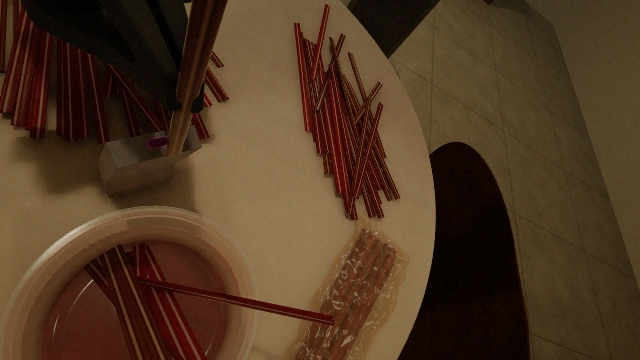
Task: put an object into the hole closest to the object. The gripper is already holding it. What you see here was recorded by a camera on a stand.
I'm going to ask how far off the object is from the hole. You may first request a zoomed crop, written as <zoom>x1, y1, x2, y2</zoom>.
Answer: <zoom>120, 110, 220, 210</zoom>
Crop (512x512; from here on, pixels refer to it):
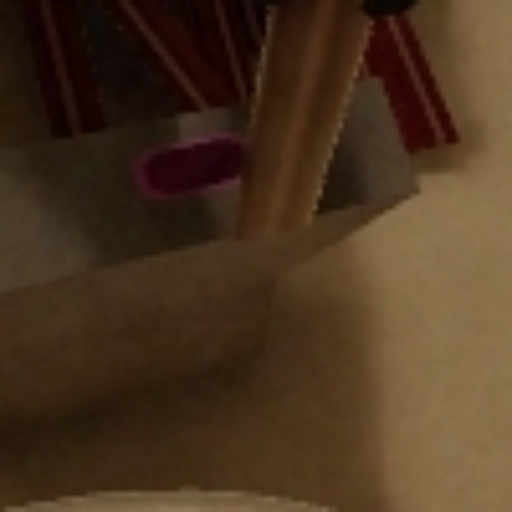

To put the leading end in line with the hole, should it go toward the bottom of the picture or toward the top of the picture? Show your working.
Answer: Leading end at [272, 225], hole at [197, 166]
Gap along the axis ≈ 3.7 mm
Pushed straight in, it lands at [261, 232]
Its miss has a component of 58.0 px toward the bottom of the picture
Scale that way ≈ 11.89 px/mm
Offset = 58.0 / 11.89 = 4.9 mm
So: Up

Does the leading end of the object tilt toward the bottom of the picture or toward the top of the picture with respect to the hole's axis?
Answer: Down

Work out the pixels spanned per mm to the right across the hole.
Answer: 13.6

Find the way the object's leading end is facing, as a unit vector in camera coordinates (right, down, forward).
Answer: [-0.47, 0.22, 0.85]

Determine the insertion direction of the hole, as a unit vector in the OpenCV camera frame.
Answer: [-0.61, 0.11, 0.78]

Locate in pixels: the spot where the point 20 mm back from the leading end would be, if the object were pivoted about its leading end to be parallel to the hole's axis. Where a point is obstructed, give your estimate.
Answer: [340, 176]

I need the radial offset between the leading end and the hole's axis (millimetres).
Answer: 7.1
